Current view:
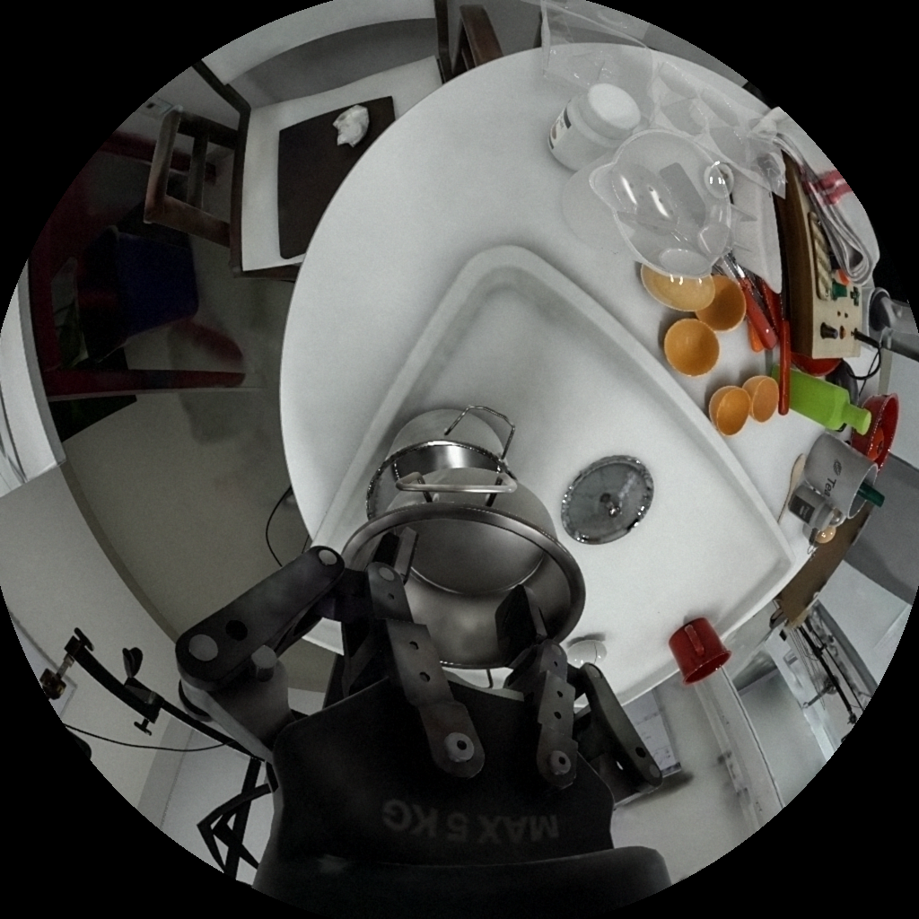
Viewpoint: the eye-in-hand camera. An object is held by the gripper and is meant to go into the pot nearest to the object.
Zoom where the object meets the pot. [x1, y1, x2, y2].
[320, 320, 640, 640]
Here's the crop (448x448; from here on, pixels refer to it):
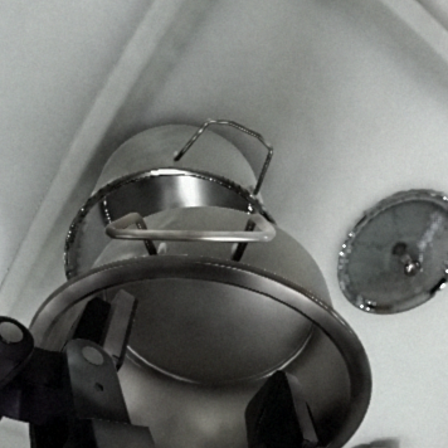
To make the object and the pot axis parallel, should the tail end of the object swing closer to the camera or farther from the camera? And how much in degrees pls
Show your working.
Leading end at [208, 308]
50 mm back along its center line: [189, 420]
If it were straight, that would be at [215, 423]
The difference has a component of 1.8 px closer to the camera
At about 2.05 px/mm, that's 1.8 / 2.05 = 0.9 mm
Its tail end leans asin(0.9 / 50) = 1° that way, so its leading end points farther from the camera
So: farther, 1 deg
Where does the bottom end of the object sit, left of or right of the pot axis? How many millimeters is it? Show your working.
Leading end at [208, 308], pot at [173, 272]
Gap along the axis ≈ 33.8 mm
Pushed straight in, it lands at [205, 256]
Its miss has a component of 32.0 px right
Scale that way ≈ 2.37 px/mm
Offset = 32.0 / 2.37 = 13.5 mm
So: right, 13.5 mm
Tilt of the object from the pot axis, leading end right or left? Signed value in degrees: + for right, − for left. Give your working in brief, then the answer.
Leading end at [208, 308]
50 mm back along its center line: [189, 420]
If it were straight, that would be at [215, 423]
The difference has a component of 26.0 px left
At about 3.66 px/mm, that's 26.0 / 3.66 = 7.1 mm
Its tail end leans asin(7.1 / 50) = 8° that way, so its leading end points right
So: 8
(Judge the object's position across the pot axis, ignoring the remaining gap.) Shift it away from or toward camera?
Away
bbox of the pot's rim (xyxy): [70, 177, 278, 346]
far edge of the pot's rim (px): [175, 347]
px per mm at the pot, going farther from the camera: 1.9
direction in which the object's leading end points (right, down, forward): [0.13, -0.42, 0.90]
